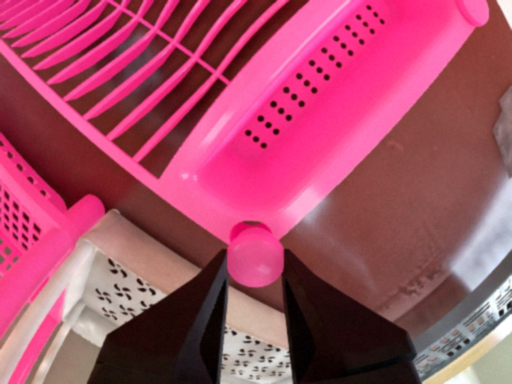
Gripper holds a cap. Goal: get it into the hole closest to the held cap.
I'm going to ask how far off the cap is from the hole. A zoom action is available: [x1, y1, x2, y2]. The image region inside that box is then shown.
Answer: [200, 210, 300, 310]
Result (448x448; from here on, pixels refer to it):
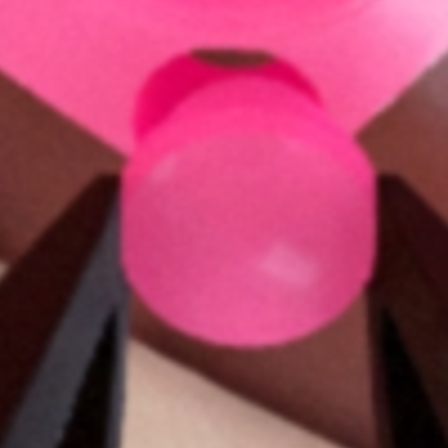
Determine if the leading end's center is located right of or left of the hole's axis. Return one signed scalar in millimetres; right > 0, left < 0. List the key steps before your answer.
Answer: Leading end at (247, 159), hole at (229, 125)
Gap along the axis ≈ 3.3 mm
Pushed straight in, it lands at (248, 143)
Its miss has a component of 19.3 px right
Scale that way ≈ 8.07 px/mm
Offset = 19.3 / 8.07 = 2.4 mm
Answer: 2.4
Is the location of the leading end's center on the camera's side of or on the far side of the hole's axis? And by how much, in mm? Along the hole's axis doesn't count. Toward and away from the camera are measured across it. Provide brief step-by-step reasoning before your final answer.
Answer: Leading end at (247, 159), hole at (229, 125)
Gap along the axis ≈ 3.3 mm
Pushed straight in, it lands at (248, 143)
Its miss has a component of 17.9 px away from the camera
Scale that way ≈ 6.45 px/mm
Offset = 17.9 / 6.45 = 2.8 mm
Answer: Far side, 2.8 mm
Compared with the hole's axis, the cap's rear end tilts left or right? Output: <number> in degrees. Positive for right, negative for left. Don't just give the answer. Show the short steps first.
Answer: Leading end at (247, 159)
20 mm back along its center line: (248, 246)
If it were straight, that would be at (245, 272)
The difference has a component of 1.6 px right
At about 9.44 px/mm, that's 1.6 / 9.44 = 0.2 mm
Its rear end leans asin(0.2 / 20) = 1° that way, so its leading end points left
Answer: 1
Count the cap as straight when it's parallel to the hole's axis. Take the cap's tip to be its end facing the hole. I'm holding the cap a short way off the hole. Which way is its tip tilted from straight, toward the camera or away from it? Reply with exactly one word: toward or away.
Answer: away
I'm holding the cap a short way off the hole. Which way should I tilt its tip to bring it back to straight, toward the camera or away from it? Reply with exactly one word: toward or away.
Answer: toward
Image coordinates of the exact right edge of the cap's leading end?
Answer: (337, 161)
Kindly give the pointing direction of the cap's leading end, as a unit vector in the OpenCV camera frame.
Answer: [-0.01, -0.25, 0.97]
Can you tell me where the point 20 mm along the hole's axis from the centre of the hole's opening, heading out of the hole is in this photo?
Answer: (224, 232)
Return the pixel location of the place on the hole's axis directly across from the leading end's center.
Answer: (228, 140)
